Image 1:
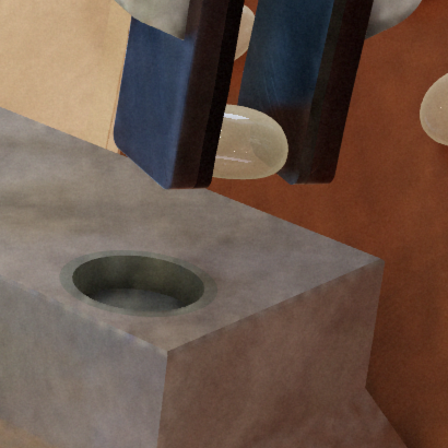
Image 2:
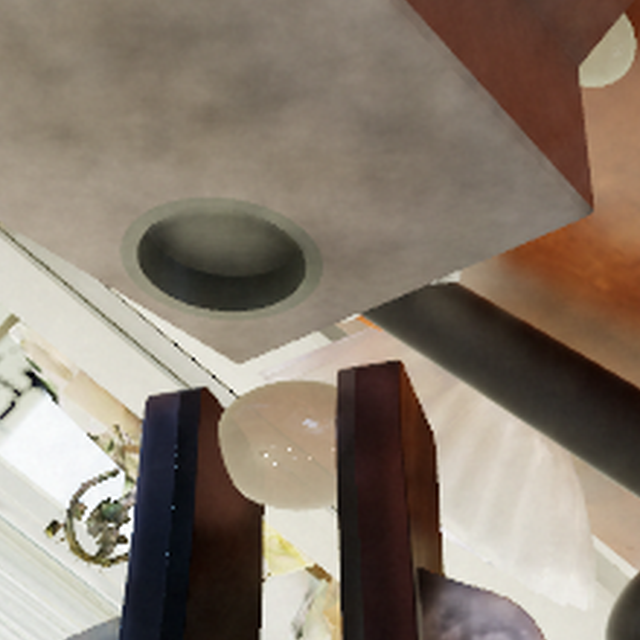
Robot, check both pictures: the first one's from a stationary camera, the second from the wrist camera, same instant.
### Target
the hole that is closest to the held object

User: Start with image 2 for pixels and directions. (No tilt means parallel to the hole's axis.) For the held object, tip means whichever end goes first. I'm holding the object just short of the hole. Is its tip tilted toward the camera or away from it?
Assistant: Away from the camera.
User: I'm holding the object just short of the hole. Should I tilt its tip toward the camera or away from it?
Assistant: Toward the camera.
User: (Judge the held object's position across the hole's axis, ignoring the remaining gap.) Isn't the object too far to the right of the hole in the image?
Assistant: Yes
